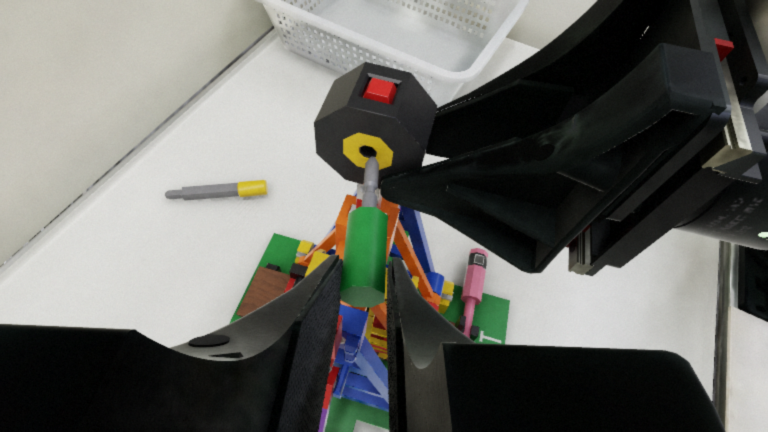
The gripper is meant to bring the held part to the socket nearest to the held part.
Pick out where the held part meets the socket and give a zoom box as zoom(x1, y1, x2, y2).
zoom(330, 110, 430, 210)
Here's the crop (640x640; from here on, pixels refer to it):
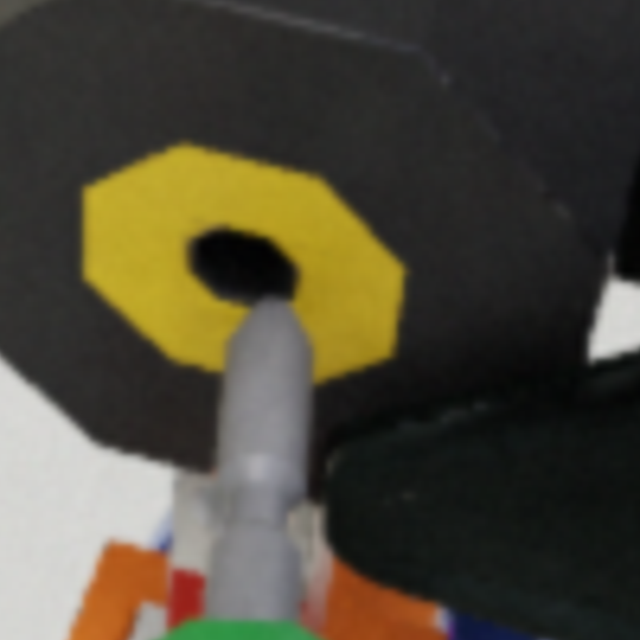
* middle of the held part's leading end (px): [273, 310]
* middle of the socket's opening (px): [242, 272]
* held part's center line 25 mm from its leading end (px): [252, 591]
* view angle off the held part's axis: 44°
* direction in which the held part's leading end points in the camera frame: [0.04, -0.78, 0.62]
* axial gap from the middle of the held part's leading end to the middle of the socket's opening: 1.4 mm
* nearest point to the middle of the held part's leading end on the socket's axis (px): [236, 287]
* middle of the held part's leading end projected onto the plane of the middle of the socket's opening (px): [278, 295]
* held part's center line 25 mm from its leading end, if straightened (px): [171, 604]

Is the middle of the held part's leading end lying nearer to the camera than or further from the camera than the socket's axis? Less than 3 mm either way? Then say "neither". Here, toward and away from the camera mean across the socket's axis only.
neither

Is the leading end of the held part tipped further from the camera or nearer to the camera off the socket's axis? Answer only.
further

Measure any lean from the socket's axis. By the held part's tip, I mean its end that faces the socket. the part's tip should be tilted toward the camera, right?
yes

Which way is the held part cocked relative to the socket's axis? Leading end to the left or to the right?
left
